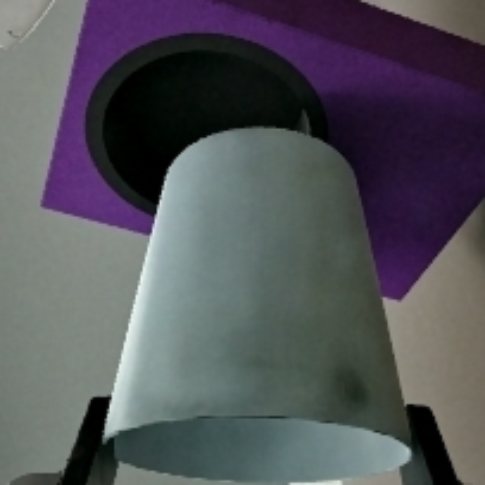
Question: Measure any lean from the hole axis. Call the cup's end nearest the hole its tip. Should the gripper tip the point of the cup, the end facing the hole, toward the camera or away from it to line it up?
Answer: Away from it
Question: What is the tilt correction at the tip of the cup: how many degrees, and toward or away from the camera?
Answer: 17° away from the camera
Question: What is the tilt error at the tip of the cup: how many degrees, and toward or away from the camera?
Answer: 17° toward the camera
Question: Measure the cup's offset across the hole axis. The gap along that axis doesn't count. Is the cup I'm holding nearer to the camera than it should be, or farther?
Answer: It's farther than it should be.
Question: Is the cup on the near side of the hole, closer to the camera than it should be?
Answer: No
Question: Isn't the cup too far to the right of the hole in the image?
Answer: Yes
